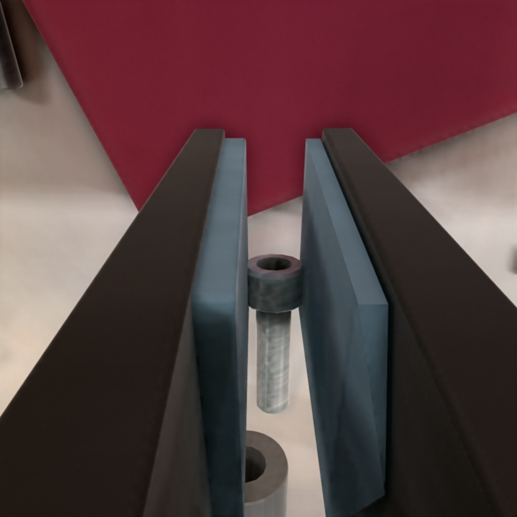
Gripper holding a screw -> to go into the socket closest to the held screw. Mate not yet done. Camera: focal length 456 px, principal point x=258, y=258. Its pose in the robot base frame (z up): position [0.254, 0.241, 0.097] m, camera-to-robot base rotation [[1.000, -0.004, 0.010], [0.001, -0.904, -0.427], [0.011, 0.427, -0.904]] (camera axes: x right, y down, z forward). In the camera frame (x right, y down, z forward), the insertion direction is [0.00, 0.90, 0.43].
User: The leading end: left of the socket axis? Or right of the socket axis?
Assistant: right

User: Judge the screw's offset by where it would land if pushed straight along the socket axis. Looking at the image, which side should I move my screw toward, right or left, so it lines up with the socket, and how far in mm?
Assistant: Left, 5.0 mm

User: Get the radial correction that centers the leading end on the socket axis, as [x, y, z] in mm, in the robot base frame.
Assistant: [-5.0, 0.0, -0.3]

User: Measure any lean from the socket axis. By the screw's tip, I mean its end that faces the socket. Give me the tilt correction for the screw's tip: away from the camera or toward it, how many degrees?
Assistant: Away from the camera, 5°

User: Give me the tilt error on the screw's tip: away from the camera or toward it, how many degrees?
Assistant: Toward the camera, 5°

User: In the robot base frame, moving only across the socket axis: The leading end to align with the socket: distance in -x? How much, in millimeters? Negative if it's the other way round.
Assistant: 5.0

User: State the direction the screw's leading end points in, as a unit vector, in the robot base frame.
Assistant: [0.00, -1.00, 0.08]

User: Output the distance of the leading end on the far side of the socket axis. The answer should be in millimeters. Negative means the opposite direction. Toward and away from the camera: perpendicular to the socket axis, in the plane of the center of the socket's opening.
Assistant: -0.2
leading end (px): x=272, y=404
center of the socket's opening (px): x=244, y=463
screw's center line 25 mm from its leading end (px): x=274, y=269
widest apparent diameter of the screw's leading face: 32 px
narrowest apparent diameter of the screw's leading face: 21 px
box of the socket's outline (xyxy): [222, 446, 265, 482]
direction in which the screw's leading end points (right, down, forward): [0.00, 0.94, 0.35]
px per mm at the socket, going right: 5.4
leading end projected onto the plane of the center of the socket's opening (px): x=271, y=464
